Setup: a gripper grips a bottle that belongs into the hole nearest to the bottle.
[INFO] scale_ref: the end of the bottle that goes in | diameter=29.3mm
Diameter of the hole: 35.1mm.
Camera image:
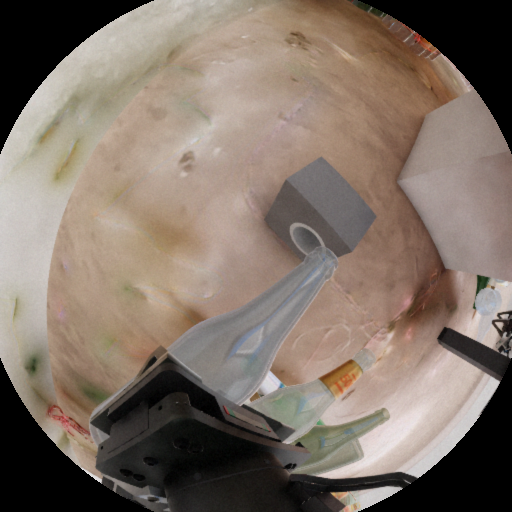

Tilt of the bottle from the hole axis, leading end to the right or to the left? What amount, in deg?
0°
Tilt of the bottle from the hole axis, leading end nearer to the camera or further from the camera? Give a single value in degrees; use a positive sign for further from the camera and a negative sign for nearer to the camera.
0
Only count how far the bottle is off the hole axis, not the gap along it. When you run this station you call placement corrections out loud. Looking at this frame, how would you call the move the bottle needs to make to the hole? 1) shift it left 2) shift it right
1
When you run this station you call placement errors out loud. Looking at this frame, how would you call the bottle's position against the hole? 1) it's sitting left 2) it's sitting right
2
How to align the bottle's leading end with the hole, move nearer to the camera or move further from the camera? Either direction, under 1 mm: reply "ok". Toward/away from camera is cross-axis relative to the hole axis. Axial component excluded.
further
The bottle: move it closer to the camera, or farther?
Farther
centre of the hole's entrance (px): (307, 241)
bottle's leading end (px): (327, 257)
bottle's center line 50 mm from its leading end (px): (291, 296)
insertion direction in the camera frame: [0.72, -0.63, 0.29]
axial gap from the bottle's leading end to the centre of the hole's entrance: 0.1 mm
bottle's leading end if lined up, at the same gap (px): (306, 241)
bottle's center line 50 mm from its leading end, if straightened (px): (291, 296)
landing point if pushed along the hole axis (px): (327, 257)
